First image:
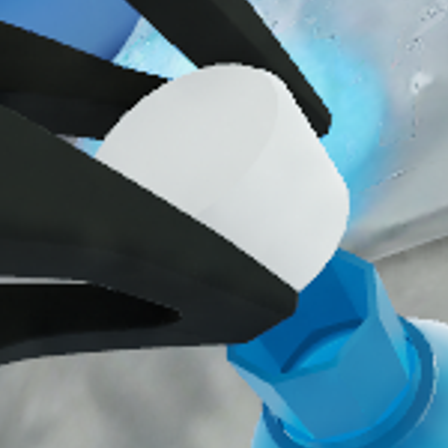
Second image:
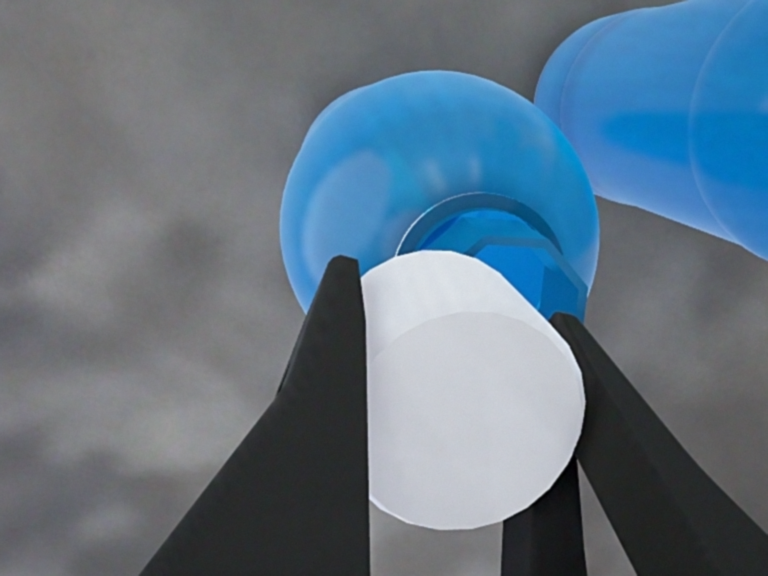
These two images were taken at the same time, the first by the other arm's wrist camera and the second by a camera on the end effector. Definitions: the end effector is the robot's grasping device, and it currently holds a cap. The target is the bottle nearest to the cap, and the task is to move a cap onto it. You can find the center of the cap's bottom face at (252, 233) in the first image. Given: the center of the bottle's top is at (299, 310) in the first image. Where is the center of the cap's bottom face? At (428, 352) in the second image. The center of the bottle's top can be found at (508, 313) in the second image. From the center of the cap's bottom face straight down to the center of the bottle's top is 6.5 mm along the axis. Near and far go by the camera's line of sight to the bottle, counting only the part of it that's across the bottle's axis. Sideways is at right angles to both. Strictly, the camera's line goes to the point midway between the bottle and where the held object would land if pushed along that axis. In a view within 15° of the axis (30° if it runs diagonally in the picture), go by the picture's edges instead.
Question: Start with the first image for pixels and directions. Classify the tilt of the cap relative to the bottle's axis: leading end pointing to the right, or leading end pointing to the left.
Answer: right
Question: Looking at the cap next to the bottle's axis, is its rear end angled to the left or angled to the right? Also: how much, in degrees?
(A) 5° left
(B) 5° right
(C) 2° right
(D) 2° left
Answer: A
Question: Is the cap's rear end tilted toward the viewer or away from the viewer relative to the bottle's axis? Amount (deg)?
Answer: toward, 2°
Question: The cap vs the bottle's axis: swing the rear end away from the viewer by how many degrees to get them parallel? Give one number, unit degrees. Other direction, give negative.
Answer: +2
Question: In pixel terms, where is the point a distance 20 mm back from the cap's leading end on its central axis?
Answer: (190, 161)
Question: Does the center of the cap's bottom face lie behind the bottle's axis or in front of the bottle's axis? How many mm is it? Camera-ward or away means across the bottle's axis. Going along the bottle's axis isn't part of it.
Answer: behind, 14 mm
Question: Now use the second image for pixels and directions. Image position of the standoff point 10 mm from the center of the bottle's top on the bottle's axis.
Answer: (523, 330)
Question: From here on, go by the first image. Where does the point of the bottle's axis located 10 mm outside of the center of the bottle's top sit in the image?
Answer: (276, 274)
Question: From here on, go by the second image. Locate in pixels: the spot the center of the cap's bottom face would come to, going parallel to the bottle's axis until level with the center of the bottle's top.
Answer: (423, 340)
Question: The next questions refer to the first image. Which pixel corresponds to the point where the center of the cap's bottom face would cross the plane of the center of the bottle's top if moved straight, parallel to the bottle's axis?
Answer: (267, 256)
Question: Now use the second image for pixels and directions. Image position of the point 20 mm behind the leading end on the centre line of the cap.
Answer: (459, 410)
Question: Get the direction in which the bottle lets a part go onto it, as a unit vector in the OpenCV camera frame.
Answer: [-0.07, -0.21, 0.97]
